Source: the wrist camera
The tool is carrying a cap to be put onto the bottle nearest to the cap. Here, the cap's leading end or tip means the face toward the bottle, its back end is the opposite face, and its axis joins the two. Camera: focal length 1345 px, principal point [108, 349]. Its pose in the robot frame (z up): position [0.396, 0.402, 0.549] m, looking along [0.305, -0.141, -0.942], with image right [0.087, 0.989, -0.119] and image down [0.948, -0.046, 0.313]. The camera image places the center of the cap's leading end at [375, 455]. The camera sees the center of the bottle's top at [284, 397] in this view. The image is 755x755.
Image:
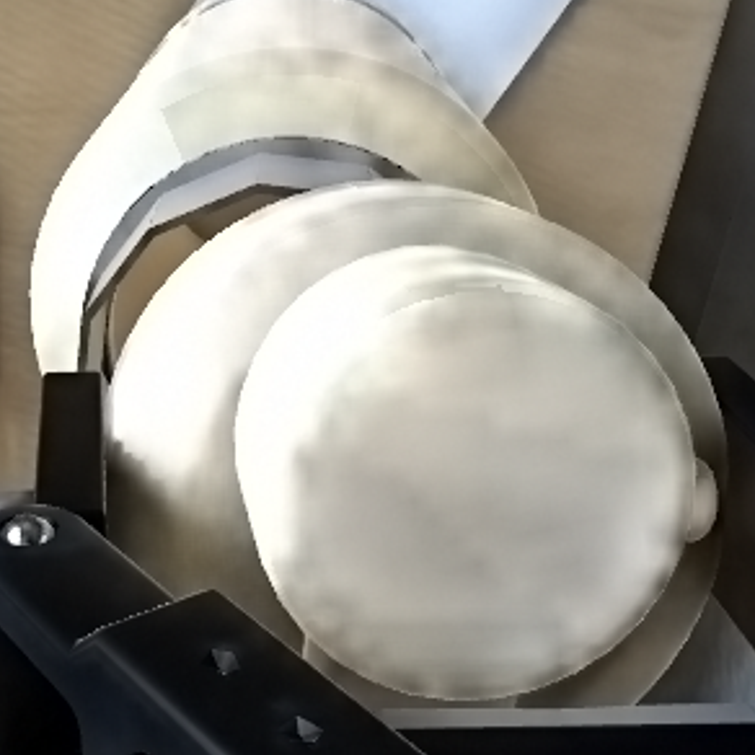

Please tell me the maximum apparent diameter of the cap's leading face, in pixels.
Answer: 557
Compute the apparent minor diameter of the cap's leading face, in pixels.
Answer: 523
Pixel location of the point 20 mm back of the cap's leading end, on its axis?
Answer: [408, 507]
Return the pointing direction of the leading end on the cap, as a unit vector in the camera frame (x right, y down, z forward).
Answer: [0.01, -0.22, 0.98]
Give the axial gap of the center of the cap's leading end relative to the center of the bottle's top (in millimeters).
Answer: 23.8
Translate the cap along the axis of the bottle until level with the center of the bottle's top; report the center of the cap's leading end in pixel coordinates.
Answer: [364, 391]
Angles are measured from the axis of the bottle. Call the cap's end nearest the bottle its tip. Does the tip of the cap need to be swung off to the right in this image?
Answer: Yes.
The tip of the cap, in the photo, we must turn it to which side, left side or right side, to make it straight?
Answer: right
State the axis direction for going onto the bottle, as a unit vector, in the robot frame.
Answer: [0.00, 0.00, -1.00]
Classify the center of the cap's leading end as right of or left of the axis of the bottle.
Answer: Right
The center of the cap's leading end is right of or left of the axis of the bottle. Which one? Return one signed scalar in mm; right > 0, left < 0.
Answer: 11.4
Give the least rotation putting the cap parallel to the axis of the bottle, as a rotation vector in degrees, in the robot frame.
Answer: [7, 5, 0]
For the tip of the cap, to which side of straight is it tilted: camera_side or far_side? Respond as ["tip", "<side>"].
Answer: ["tip", "far_side"]
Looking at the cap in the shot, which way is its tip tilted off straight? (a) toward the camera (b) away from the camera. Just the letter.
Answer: b
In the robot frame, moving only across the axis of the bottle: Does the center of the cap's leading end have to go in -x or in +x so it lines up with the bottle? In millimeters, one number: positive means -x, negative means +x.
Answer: -0.5
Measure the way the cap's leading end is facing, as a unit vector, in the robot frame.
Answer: [0.09, -0.12, -0.99]
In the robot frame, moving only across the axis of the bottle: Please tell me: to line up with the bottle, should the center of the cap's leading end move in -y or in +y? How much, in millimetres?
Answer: 11.4 mm -y
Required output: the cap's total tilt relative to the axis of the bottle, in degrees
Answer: 9
